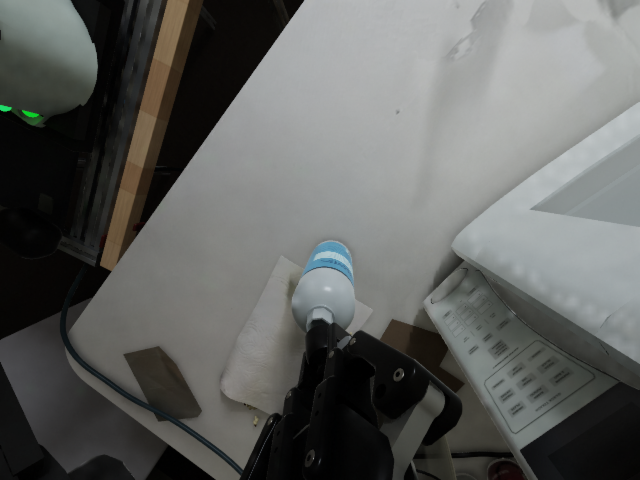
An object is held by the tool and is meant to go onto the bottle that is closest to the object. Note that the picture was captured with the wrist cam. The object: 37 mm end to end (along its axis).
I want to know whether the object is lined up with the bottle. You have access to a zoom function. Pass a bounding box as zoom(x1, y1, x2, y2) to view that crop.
zoom(280, 280, 380, 380)
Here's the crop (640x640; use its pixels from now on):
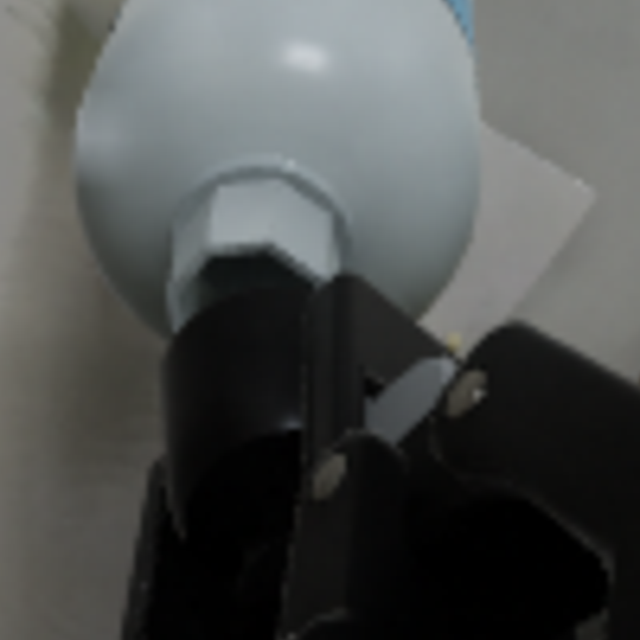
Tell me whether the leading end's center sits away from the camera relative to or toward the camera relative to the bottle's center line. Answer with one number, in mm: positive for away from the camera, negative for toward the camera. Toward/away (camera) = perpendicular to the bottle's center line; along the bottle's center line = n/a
1.3
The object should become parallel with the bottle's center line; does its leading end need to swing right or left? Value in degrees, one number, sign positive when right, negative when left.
14
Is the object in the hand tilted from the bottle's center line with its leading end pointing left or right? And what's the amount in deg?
left, 14°
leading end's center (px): (266, 369)
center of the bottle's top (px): (249, 315)
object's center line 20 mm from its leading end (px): (289, 496)
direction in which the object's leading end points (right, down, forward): [-0.13, -0.36, 0.92]
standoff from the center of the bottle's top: 8.7 mm
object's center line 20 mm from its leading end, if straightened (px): (250, 476)
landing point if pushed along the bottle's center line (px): (272, 328)
